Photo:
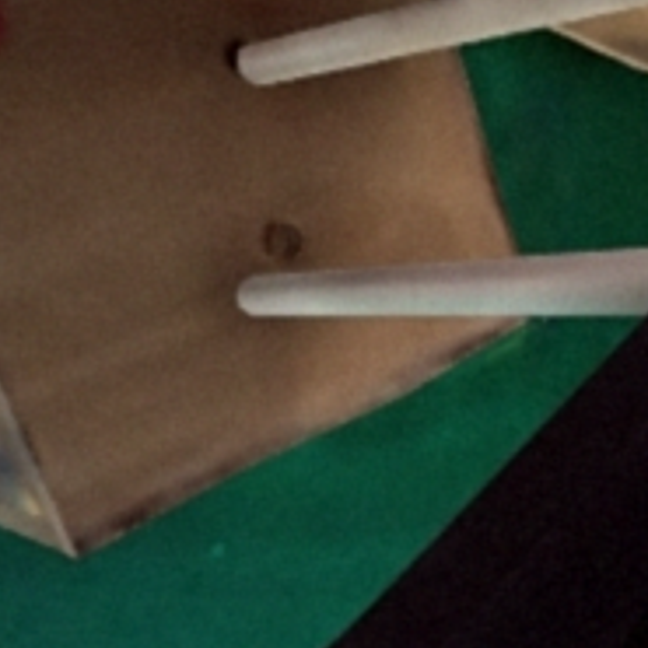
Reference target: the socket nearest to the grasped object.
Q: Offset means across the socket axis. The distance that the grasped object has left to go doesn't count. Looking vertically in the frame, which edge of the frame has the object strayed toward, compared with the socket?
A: The bottom edge
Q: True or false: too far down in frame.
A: True
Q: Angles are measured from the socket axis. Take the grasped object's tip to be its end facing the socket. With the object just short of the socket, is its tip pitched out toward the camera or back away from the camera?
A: Back away from the camera
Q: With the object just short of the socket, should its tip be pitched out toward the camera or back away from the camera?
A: Out toward the camera
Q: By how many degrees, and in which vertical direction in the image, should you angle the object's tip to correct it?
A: 2° up
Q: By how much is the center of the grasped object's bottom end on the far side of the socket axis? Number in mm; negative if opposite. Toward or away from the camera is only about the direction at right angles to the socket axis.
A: -5.5
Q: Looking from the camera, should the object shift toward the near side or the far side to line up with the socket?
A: Far side
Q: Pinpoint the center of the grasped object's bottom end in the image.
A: [254, 295]
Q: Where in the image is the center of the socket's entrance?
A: [286, 240]
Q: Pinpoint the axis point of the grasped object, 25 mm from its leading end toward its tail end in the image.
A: [339, 292]
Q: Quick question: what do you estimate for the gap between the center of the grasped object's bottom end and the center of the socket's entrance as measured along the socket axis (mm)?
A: 3.1
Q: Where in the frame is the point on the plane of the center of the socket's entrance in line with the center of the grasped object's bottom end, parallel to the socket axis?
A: [243, 294]
